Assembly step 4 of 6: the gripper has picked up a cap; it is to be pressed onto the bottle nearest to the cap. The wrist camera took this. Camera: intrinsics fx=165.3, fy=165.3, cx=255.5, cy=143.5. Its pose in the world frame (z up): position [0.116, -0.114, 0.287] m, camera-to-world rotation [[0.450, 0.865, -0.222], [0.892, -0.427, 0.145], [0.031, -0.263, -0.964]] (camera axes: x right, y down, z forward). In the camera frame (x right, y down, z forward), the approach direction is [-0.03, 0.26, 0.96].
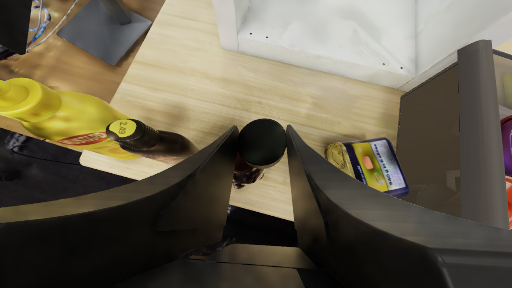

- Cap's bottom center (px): x=262, y=146
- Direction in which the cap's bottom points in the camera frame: [0.10, 0.24, 0.97]
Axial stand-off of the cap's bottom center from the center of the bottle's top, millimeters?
Hard to tell from nearly end-on: about 3 to 19 mm. A side view would settle it.
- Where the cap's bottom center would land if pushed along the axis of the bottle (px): x=261, y=149
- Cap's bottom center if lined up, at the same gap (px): x=240, y=150
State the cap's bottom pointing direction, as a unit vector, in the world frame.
[0.04, 0.13, -0.99]
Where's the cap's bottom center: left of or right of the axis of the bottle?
Right
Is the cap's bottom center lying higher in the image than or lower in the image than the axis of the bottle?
Higher
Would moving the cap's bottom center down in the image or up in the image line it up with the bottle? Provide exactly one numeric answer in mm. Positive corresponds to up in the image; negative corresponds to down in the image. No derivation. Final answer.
-4.4
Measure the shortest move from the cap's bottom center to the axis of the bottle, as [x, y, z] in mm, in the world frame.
[-4.2, -18.0, 0.0]
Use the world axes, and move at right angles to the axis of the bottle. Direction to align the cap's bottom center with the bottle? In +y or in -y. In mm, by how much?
18.0 mm -y
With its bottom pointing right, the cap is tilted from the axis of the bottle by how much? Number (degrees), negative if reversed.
8
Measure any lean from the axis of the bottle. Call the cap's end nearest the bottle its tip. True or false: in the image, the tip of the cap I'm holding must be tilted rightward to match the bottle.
False
